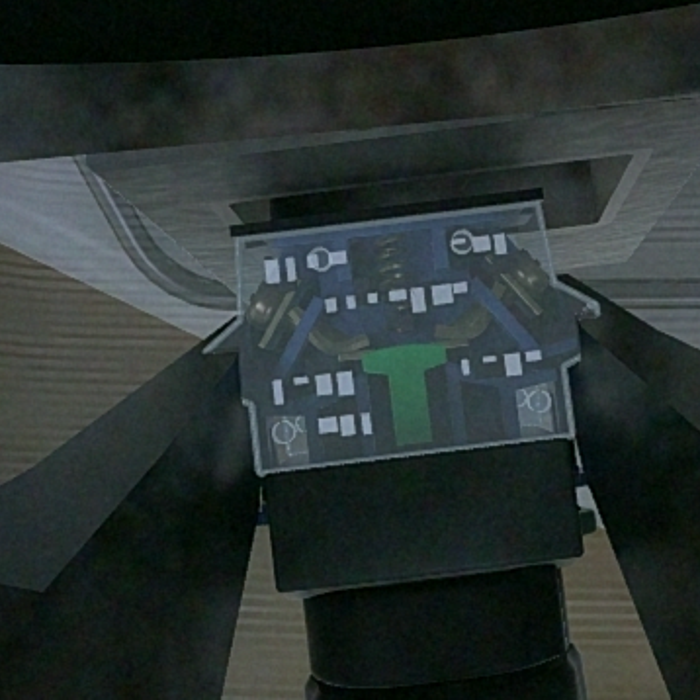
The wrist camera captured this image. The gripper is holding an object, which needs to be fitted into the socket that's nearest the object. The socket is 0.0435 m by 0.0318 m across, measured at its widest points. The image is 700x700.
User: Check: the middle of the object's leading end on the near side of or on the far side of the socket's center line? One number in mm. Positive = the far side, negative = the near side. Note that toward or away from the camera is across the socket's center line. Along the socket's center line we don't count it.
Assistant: -8.2

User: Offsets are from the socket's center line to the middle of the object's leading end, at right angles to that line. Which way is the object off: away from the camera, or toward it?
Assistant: toward
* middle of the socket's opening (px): (433, 214)
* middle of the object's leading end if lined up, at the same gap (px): (435, 236)
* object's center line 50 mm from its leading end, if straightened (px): (441, 691)

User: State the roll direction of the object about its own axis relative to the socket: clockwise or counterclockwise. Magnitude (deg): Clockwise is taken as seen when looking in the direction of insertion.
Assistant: clockwise, 2°
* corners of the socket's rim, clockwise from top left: (226, 203), (634, 153), (597, 223), (276, 262)

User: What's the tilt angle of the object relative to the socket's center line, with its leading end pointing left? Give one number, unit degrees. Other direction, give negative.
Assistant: 0

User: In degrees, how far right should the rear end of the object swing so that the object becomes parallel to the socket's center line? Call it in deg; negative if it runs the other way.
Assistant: 0
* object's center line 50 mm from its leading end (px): (443, 679)
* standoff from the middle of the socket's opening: 2.7 mm
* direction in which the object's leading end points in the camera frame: [-0.12, -0.99, 0.09]

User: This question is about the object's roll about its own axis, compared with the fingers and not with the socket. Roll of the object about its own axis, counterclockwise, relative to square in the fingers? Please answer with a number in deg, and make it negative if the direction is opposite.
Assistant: 0

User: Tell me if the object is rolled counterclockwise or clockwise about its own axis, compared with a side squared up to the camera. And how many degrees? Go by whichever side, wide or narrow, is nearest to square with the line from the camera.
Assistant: 0°
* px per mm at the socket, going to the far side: 2.0
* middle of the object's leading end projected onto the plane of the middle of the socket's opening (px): (386, 202)

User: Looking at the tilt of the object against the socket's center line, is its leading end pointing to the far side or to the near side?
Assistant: near side

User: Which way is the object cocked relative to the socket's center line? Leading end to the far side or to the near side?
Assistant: near side
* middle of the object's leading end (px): (388, 225)
